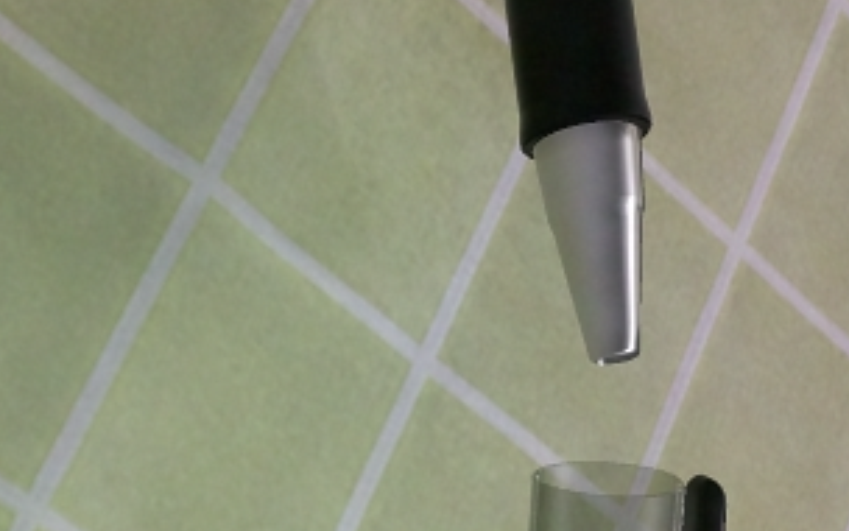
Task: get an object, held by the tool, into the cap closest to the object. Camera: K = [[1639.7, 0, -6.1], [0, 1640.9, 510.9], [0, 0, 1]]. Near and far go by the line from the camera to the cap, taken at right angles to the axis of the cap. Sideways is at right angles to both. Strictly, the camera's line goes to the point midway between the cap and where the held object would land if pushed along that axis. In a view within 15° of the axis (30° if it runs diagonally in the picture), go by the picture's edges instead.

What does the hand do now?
Swing the object's back end 11° to the right and 22° nearer to the camera, pivoting on its leading end. Then guide it straight in.
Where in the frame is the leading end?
[615, 360]
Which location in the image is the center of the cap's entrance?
[607, 478]
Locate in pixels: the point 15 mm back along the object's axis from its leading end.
[587, 145]
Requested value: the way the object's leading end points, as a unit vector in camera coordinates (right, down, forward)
[0.07, 0.99, -0.15]
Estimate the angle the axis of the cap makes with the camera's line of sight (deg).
76°
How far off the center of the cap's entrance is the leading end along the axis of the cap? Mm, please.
8 mm
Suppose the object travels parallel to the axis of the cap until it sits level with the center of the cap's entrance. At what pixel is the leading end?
[605, 476]
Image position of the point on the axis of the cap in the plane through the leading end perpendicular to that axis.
[616, 361]
